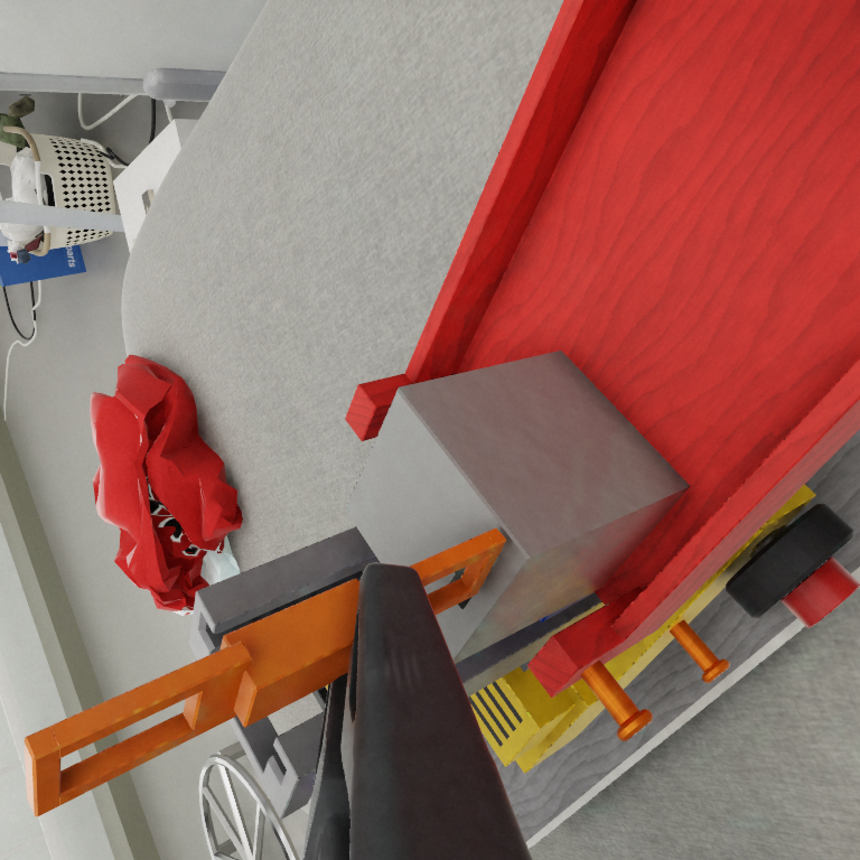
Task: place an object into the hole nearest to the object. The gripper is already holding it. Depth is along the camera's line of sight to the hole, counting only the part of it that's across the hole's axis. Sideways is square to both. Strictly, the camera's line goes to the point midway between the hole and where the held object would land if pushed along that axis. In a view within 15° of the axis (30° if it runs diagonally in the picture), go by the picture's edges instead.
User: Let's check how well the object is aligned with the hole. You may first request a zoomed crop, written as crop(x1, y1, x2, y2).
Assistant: crop(170, 370, 580, 780)
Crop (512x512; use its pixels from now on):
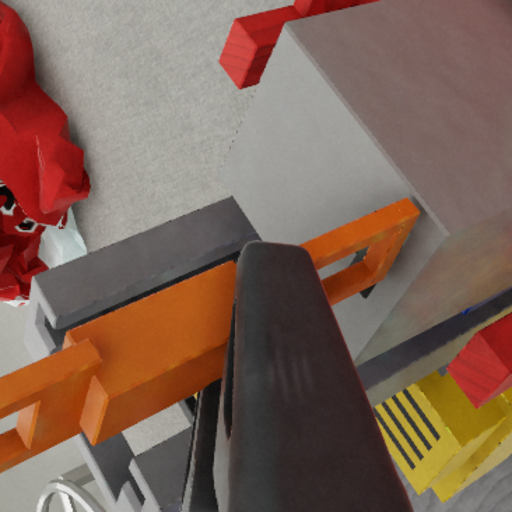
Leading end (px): (395, 239)
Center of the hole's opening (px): (377, 253)
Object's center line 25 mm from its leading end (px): (247, 309)
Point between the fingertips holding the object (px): (223, 288)
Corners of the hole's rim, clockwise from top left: (389, 203), (412, 232), (365, 300), (345, 271)
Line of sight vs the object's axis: 51.6°
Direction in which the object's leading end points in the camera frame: [0.75, -0.24, 0.62]
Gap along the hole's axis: 1 mm
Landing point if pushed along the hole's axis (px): (400, 236)
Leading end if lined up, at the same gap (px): (372, 255)
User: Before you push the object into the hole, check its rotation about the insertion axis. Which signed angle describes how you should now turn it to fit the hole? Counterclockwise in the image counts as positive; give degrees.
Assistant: -4.2°
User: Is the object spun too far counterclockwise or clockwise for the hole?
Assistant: Counterclockwise
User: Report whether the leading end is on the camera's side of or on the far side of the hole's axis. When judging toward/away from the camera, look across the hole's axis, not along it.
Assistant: Camera's side
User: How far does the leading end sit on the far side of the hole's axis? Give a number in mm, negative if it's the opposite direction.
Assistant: -6
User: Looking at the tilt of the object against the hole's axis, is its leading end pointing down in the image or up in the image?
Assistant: Up
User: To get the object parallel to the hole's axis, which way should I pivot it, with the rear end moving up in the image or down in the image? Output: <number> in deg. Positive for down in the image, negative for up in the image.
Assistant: -1.7
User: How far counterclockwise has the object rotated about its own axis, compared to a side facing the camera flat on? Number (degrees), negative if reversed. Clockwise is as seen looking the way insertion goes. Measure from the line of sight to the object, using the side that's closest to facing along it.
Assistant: 24.0
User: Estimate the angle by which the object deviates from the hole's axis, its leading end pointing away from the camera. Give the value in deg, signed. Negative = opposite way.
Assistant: 0.3
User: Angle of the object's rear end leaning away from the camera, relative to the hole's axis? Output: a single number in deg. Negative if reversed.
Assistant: -0.3
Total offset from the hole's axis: 6 mm
